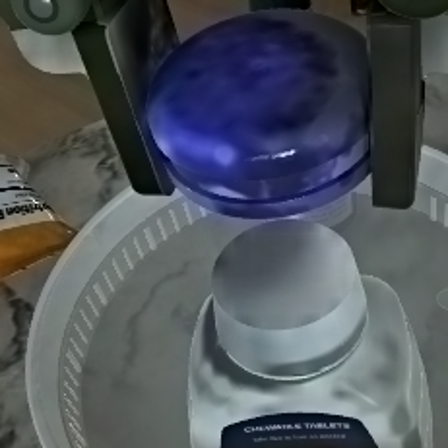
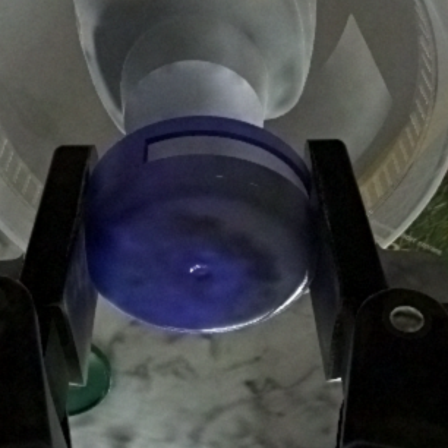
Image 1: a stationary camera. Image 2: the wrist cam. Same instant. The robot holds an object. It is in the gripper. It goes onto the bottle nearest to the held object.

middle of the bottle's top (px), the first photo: (282, 270)
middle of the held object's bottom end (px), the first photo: (274, 133)
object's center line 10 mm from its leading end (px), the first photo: (265, 91)
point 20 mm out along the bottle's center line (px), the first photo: (268, 201)
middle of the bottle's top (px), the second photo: (193, 123)
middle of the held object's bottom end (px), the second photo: (201, 204)
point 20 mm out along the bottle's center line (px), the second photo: (191, 178)
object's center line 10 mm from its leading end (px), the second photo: (201, 246)
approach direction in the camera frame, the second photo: [0.01, -0.64, 0.77]
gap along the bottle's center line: 33.0 mm
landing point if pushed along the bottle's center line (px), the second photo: (202, 106)
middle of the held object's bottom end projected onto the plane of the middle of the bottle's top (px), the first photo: (296, 256)

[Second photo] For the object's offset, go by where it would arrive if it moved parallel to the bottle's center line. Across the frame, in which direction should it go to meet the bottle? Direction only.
left

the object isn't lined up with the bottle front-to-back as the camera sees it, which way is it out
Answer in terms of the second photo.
forward, toward the camera

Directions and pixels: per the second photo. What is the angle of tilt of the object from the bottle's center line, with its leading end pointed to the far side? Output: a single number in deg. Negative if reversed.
-6

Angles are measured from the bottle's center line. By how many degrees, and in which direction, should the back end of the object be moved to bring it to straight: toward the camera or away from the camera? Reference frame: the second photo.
6°, toward the camera

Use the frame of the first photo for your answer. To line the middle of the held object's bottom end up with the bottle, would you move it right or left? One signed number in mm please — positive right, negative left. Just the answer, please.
-3.4

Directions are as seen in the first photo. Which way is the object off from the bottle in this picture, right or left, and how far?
Right, 3.4 mm
